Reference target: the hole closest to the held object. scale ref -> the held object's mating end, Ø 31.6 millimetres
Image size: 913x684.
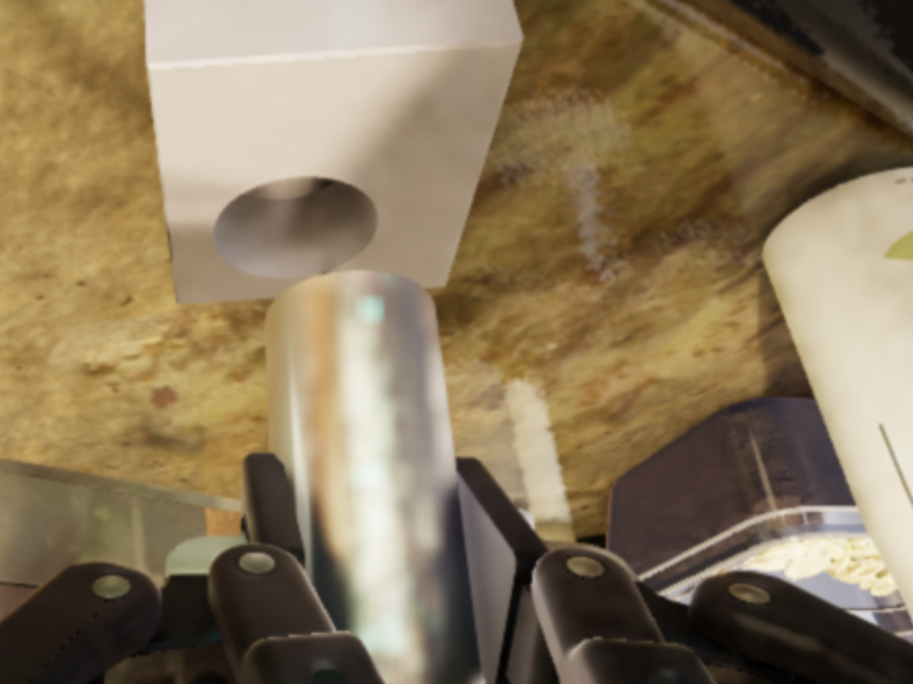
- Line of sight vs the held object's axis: 59°
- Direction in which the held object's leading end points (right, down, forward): [0.00, -0.88, 0.47]
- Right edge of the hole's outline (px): (378, 218)
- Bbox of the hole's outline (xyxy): [212, 176, 377, 278]
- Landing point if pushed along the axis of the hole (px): (329, 178)
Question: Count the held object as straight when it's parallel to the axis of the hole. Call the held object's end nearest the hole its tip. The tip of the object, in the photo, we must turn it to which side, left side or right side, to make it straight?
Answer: left
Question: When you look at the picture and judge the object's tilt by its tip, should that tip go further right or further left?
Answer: The tip should go further left.
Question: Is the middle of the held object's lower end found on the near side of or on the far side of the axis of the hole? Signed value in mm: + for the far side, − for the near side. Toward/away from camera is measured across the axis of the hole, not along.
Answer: -15.8
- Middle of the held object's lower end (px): (349, 315)
